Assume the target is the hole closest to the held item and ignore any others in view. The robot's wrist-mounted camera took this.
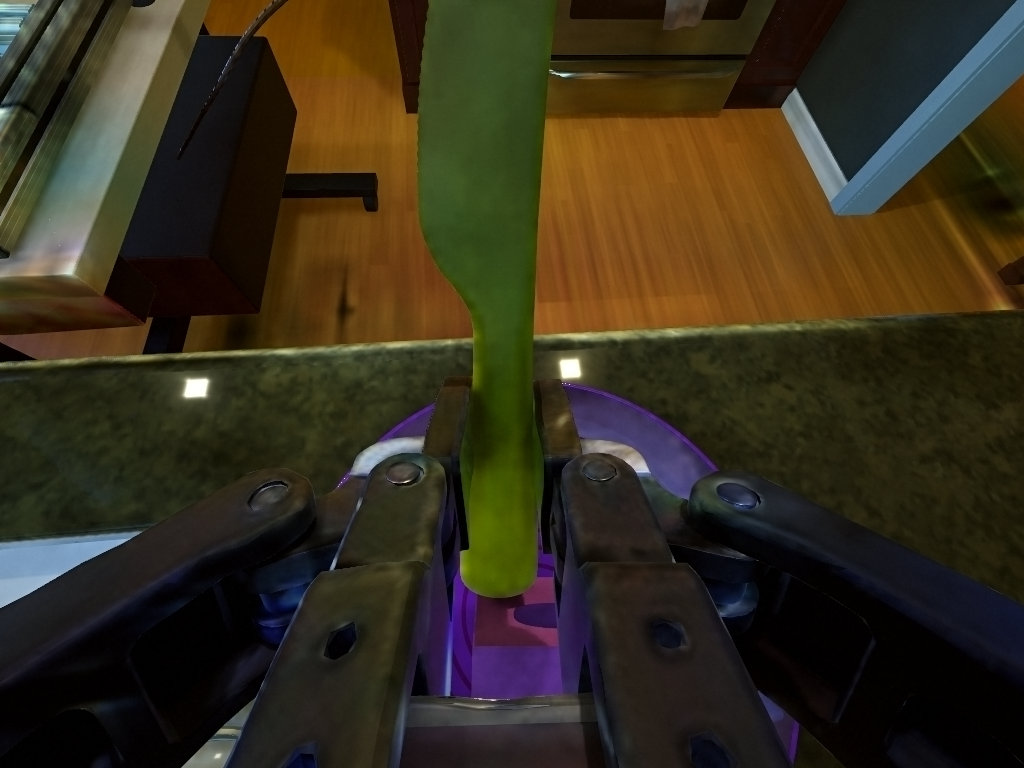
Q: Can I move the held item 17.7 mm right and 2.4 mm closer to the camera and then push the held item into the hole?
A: No. Tilt the held item's back end 20° farther from the camera, pivoting on its leading end. Then make that move, and slide it straight in.

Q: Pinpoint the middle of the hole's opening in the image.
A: [555, 615]

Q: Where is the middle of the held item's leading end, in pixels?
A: [498, 593]

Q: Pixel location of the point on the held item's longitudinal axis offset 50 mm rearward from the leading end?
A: [501, 468]

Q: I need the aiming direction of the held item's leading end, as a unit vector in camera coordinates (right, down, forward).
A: [-0.03, 0.88, 0.48]

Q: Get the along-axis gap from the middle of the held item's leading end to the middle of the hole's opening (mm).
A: 4.3 mm

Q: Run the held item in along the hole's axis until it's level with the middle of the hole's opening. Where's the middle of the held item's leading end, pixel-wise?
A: [498, 605]

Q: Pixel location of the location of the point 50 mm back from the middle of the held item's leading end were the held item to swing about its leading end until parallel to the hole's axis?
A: [503, 438]

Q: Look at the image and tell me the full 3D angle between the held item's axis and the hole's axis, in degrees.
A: 20°

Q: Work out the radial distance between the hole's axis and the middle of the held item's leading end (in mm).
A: 17.9 mm
